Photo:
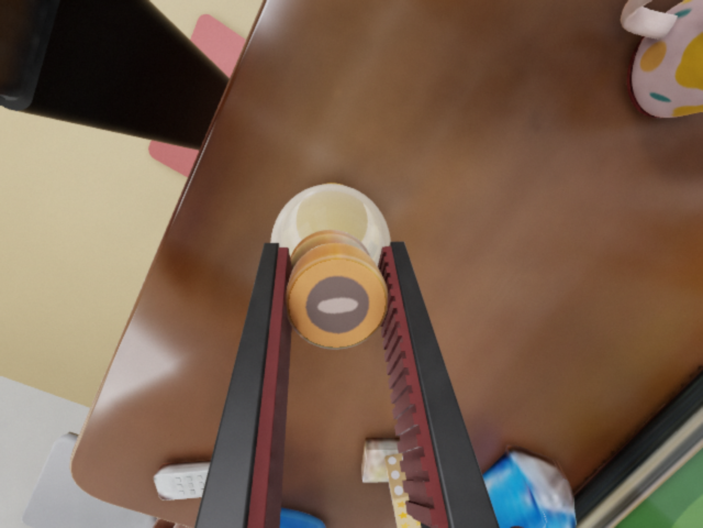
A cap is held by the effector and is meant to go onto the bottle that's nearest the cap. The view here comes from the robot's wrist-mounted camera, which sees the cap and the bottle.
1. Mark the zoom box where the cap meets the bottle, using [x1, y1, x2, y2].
[240, 170, 430, 360]
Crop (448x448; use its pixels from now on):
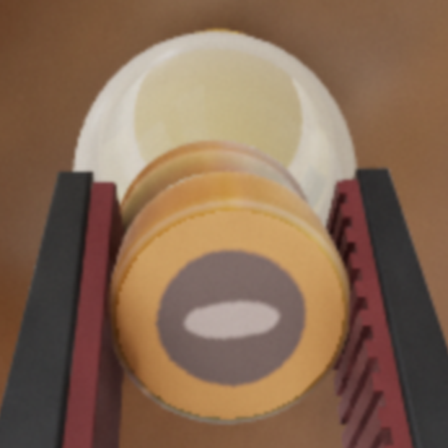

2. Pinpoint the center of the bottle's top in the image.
(215, 250)

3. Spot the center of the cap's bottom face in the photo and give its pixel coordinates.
(227, 278)

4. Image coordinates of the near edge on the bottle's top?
(214, 150)

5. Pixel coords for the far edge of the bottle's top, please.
(216, 341)

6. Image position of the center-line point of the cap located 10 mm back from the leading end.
(230, 307)

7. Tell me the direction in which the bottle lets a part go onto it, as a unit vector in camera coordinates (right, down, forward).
[-0.06, -0.29, 0.96]

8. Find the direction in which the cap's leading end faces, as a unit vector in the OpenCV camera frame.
[-0.09, -0.30, 0.95]

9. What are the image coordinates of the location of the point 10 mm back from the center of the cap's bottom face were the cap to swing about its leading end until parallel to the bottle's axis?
(228, 306)

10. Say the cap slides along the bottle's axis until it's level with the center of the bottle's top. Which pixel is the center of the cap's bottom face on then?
(226, 249)
